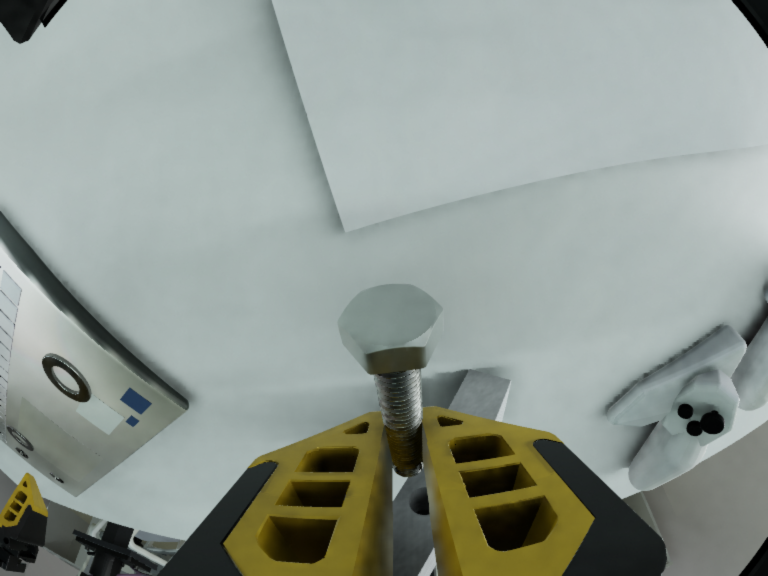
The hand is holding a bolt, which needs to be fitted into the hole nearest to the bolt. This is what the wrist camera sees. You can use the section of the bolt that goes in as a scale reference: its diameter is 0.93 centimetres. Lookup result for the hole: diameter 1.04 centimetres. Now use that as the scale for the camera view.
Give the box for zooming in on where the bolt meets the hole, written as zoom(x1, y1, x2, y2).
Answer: zoom(280, 340, 480, 540)
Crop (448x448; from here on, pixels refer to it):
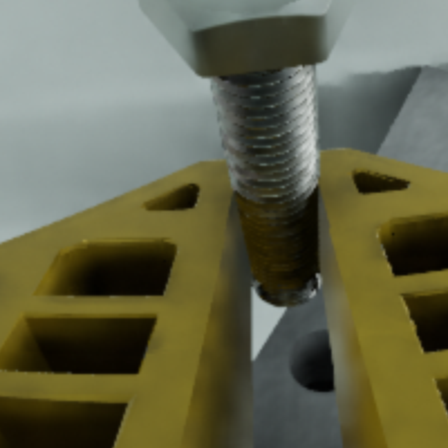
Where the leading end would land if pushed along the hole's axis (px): [291, 330]
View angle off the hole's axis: 24°
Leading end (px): [287, 279]
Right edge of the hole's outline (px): [360, 358]
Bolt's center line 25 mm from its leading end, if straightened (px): [279, 166]
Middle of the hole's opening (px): [324, 360]

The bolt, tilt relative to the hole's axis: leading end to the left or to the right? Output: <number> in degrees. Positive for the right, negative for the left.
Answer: 1
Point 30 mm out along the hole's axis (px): [324, 256]
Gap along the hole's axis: 15.9 mm

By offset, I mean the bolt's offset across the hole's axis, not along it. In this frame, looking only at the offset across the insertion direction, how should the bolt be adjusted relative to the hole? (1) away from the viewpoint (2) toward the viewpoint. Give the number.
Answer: 2

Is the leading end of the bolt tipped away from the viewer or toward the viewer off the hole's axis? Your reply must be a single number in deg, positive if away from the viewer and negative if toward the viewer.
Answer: 7

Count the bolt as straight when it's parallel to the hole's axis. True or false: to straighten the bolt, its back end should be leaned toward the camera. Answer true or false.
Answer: false
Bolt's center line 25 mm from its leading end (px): [276, 188]

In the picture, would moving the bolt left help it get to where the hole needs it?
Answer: No

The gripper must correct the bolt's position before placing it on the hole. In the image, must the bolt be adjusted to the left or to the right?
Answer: To the right
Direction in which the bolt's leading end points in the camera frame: [0.10, 0.79, 0.61]
